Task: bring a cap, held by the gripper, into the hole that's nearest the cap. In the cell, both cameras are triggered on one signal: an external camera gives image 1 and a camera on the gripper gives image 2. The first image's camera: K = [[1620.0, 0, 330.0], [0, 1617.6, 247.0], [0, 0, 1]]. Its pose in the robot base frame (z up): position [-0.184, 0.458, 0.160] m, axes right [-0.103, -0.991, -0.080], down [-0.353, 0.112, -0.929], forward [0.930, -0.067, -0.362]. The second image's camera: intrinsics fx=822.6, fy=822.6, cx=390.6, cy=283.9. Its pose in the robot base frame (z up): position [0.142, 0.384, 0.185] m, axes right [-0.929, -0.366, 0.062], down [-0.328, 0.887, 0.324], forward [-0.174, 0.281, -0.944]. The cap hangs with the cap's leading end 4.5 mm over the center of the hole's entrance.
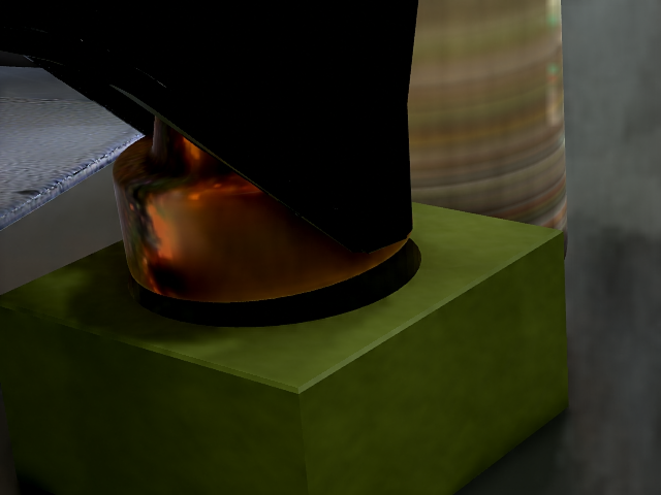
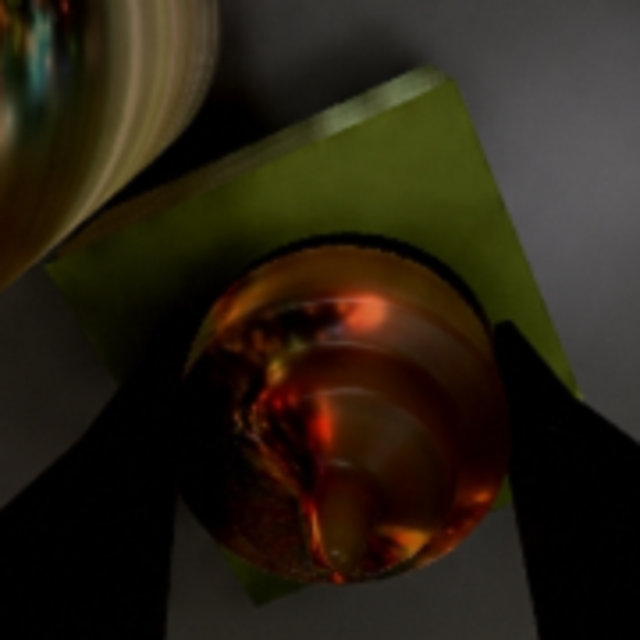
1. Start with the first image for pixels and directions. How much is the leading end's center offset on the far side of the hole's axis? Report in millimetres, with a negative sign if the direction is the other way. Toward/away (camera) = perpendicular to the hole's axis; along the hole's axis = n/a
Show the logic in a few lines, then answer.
The first image: leading end at (271, 243), hole at (274, 266)
The second image: leading end at (342, 388), hole at (348, 379)
Let g be the gap along the axis, d the offset away from the first image's camera, and s the offset to the right in the first image
s ≈ -0.2 mm
In the first image it looks 4.7 mm out along the axis: 0.93 g + 0.37 d = 4.7
In the second image it looks -1.2 mm across the axis (right is positive): -0.91 d + 0.41 s = -1.2
Solving: g = 4.6 mm, d = 1.2 mm
Answer: 1.2
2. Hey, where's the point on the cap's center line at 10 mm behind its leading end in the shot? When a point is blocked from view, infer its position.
(263, 196)
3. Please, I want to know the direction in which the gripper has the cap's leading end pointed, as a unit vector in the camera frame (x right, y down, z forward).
[0.14, 0.92, 0.37]
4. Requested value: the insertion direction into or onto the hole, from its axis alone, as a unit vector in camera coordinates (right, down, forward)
[0.08, 0.93, 0.36]
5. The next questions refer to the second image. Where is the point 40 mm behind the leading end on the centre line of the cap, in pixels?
(340, 528)
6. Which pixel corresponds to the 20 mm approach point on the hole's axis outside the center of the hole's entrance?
(350, 430)
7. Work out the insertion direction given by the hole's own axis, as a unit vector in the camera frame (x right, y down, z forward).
[-0.06, -0.32, 0.94]
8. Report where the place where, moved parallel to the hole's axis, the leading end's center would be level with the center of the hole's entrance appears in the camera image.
(342, 378)
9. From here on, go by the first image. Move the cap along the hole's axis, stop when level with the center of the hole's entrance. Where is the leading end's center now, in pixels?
(273, 264)
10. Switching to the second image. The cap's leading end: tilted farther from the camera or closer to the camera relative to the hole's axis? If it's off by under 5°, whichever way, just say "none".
none
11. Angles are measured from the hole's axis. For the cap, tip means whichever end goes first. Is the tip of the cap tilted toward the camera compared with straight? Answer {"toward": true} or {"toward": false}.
{"toward": true}
